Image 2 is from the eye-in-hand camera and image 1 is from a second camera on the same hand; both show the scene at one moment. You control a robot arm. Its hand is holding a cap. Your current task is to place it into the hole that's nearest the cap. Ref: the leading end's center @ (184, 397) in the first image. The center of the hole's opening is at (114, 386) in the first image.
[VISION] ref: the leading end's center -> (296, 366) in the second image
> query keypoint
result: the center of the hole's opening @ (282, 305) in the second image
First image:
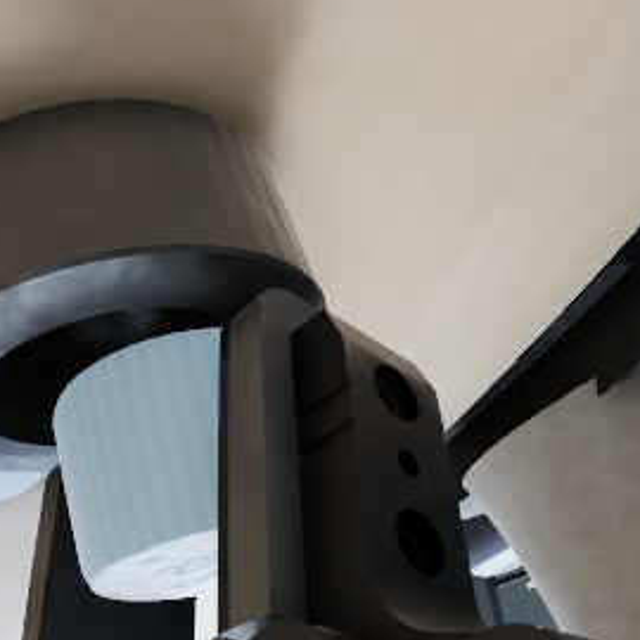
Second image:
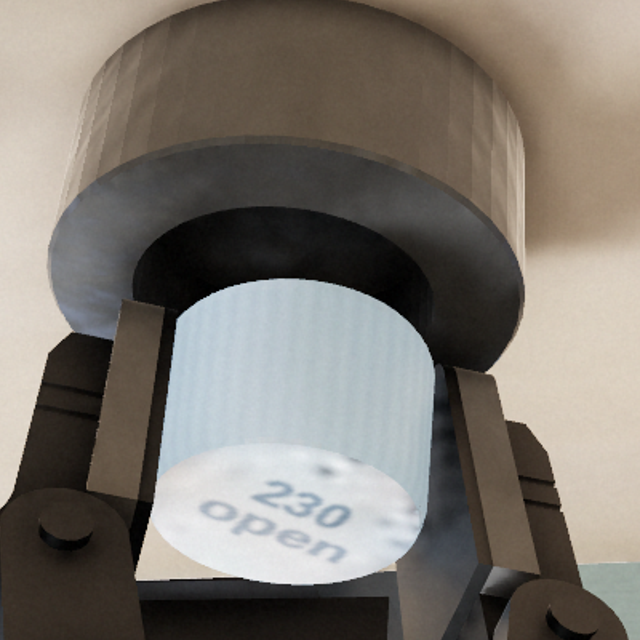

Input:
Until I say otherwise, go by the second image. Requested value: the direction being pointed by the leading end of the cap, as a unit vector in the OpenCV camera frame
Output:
[0.09, -0.82, 0.56]

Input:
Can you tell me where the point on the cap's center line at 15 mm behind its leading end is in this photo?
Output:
(287, 467)

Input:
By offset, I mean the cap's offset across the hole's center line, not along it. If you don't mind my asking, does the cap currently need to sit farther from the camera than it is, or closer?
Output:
closer

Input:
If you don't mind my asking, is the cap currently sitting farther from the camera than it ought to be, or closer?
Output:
farther

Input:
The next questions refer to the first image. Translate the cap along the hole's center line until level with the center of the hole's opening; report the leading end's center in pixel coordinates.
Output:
(178, 376)

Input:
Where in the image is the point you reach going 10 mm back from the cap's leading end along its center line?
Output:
(201, 469)

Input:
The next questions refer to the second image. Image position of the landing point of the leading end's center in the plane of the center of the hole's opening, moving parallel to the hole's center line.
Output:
(298, 346)

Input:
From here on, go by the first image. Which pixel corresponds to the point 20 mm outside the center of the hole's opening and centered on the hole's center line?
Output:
(152, 536)

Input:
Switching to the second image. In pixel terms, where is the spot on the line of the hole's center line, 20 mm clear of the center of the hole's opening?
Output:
(266, 449)

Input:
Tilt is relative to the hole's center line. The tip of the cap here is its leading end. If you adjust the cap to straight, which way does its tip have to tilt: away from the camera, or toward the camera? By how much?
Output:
Toward the camera, 4 degrees
